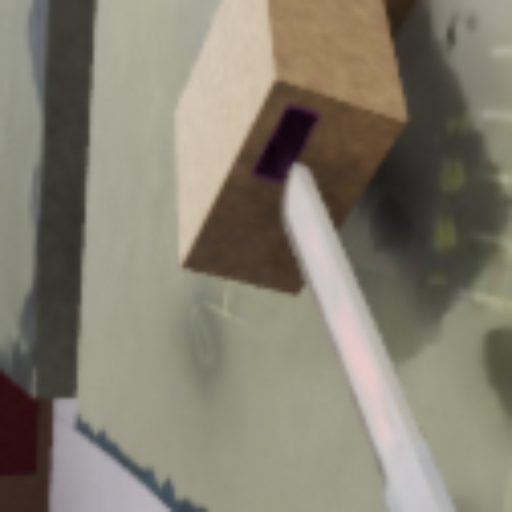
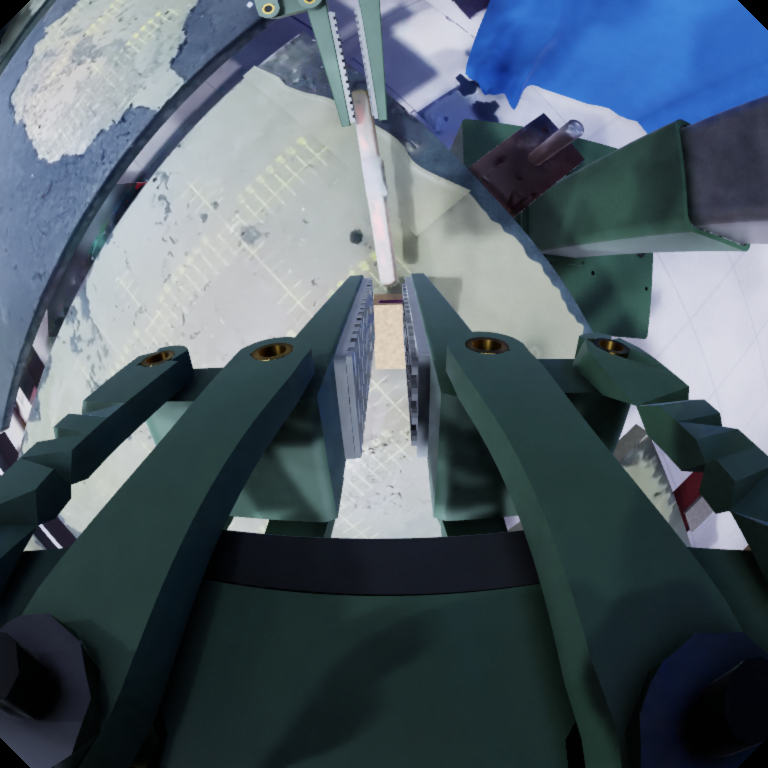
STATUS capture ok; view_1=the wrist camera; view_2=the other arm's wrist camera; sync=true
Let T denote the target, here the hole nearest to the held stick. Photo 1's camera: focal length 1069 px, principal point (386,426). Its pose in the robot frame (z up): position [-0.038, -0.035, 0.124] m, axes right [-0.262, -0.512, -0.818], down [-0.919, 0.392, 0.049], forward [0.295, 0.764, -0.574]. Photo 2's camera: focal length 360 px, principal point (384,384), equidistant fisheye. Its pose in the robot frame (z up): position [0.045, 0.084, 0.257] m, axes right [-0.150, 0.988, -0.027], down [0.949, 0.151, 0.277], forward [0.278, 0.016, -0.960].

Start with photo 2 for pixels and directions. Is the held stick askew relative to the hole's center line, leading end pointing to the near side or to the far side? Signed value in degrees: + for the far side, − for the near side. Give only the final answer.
-9
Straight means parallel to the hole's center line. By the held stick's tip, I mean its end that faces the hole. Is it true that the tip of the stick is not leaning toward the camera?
No
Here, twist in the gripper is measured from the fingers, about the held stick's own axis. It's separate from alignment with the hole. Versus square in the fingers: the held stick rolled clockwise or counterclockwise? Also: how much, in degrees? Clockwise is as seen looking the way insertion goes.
counterclockwise, 11°
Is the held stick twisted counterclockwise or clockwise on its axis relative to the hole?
counterclockwise
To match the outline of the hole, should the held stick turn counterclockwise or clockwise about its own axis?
clockwise
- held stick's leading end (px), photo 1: (290,183)
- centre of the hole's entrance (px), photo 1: (285,144)
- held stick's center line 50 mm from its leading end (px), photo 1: (393,437)
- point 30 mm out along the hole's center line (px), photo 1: (301,286)
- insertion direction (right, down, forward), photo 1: [-0.13, -0.82, 0.56]
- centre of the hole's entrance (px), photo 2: (391,301)
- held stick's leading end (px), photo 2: (390,286)
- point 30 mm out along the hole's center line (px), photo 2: (389,252)
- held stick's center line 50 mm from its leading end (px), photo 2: (377,204)
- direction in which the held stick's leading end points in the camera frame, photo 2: [0.14, 0.92, 0.37]
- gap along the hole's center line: 9.2 mm
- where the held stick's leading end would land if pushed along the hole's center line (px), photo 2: (390,301)
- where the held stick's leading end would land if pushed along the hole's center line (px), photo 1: (285,143)
